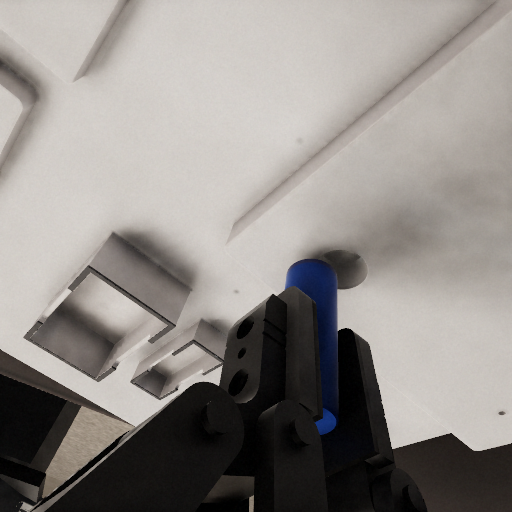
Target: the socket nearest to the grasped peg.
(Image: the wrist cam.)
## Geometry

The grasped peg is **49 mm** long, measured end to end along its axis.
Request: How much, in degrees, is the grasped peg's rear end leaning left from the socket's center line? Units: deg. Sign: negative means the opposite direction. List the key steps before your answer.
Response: Leading end at [311, 276]
10 mm back along its center line: [310, 299]
If it were straight, that would be at [308, 298]
The difference has a component of 1.5 px right
At about 3.34 px/mm, that's 1.5 / 3.34 = 0.4 mm
Its rear end leans asin(0.4 / 10) = 2° that way, so its leading end points left
Final answer: -2

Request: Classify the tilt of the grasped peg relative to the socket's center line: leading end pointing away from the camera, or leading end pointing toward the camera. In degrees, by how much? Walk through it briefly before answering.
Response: If it were straight, the grasped peg would be seen about 42° from end-on
It's seen about 43° from end-on
Its rear end leans 43 - 42 = 1° away from the camera, so its leading end points toward the camera
Final answer: Toward, 1°

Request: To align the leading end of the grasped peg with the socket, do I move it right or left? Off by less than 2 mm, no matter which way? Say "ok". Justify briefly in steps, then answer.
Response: Leading end at [311, 276], socket at [340, 270]
Gap along the axis ≈ 4.1 mm
Pushed straight in, it lands at [312, 268]
Its miss has a component of 28.3 px left
Scale that way ≈ 3.11 px/mm
Offset = 28.3 / 3.11 = 9.1 mm
Final answer: Right
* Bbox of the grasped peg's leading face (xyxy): [286, 257, 337, 294]
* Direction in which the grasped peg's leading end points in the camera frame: [0.14, -0.65, 0.75]
